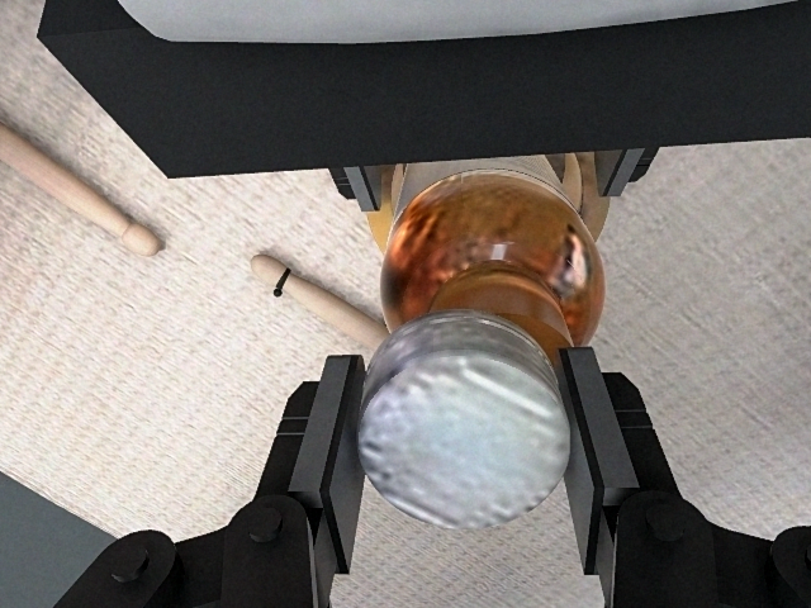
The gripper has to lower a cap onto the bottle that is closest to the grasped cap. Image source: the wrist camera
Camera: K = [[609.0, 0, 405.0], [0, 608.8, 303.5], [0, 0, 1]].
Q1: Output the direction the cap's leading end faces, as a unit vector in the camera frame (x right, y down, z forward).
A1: [0.08, -0.39, 0.92]
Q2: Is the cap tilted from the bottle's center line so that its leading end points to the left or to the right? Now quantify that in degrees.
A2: left, 1°
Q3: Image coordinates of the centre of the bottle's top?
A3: (501, 381)
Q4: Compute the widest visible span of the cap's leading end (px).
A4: 193 px
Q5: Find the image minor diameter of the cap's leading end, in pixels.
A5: 165 px
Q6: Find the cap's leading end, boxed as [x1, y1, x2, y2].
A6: [363, 307, 557, 473]
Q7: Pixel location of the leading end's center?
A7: (459, 396)
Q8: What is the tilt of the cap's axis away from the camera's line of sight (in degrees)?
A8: 32°
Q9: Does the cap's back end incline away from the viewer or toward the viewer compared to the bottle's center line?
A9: toward
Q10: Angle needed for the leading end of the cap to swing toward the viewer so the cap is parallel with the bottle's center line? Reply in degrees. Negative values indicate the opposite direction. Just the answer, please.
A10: 4
